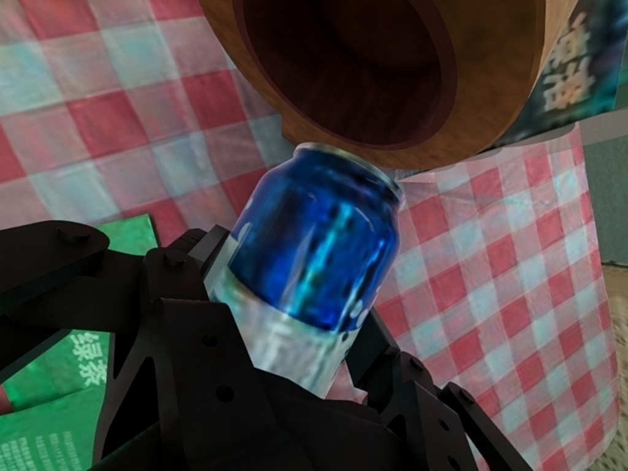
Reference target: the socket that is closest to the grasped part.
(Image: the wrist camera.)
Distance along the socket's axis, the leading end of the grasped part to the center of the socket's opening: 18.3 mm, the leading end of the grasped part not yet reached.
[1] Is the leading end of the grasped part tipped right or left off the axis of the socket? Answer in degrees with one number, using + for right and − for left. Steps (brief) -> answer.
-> Leading end at (348, 179)
50 mm back along its center line: (296, 278)
If it were straight, that would be at (294, 277)
The difference has a component of 1.6 px right
At about 2.26 px/mm, that's 1.6 / 2.26 = 0.7 mm
Its rear end leans asin(0.7 / 50) = 1° that way, so its leading end points left
Final answer: -1
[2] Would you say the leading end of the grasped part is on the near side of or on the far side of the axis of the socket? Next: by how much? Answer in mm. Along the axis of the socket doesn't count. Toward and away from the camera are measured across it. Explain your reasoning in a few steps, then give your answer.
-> Leading end at (348, 179), socket at (336, 79)
Gap along the axis ≈ 18.3 mm
Pushed straight in, it lands at (367, 145)
Its miss has a component of 38.6 px to the far side
Scale that way ≈ 1.42 px/mm
Offset = 38.6 / 1.42 = 27.2 mm
Final answer: 27.2 mm to the far side
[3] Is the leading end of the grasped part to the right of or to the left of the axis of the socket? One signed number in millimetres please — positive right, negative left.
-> 23.1
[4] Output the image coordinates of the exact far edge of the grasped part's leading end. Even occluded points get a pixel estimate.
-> (336, 190)
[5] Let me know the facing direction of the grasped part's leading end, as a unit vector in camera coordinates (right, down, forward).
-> [0.47, -0.88, 0.06]
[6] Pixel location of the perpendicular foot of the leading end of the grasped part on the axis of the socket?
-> (309, 125)
